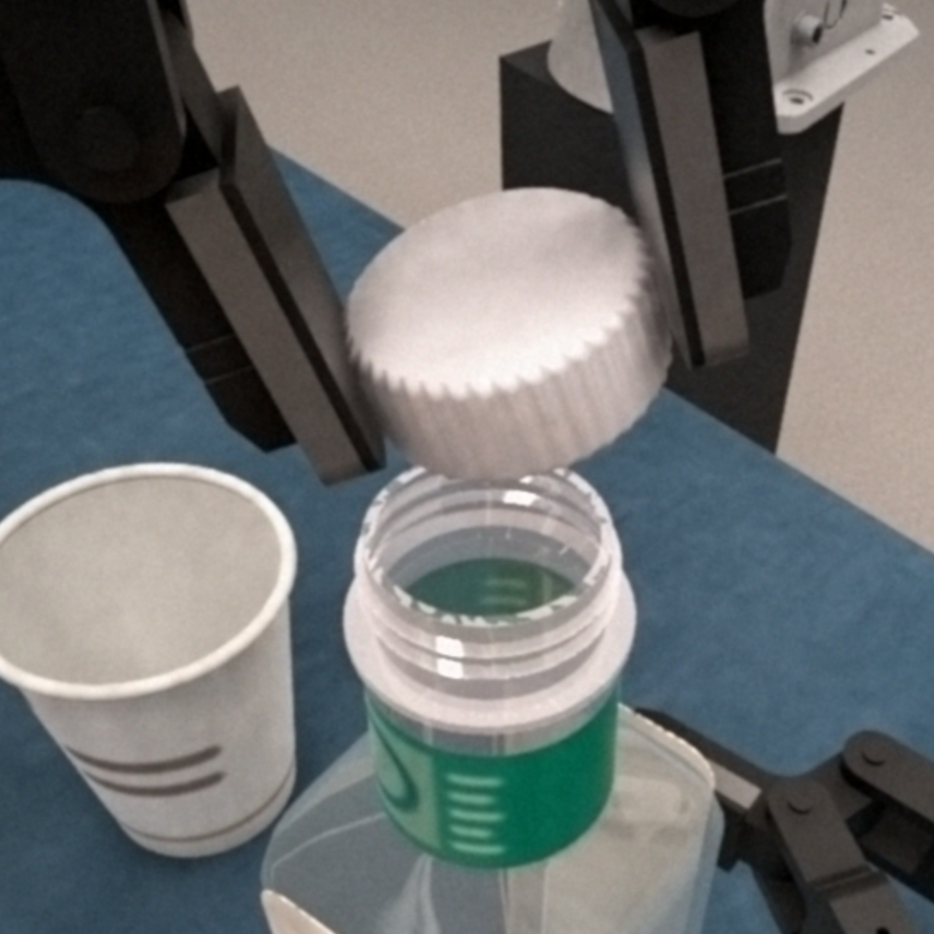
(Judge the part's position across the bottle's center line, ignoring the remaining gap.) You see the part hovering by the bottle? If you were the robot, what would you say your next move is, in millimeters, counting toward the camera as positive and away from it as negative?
+14.1 mm
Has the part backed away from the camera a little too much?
Yes
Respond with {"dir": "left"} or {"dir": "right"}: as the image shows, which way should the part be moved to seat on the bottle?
{"dir": "left"}
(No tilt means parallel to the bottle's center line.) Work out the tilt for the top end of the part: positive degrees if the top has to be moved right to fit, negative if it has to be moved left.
+15°
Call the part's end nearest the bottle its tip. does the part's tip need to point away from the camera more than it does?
no
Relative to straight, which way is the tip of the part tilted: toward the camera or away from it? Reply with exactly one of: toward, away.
away
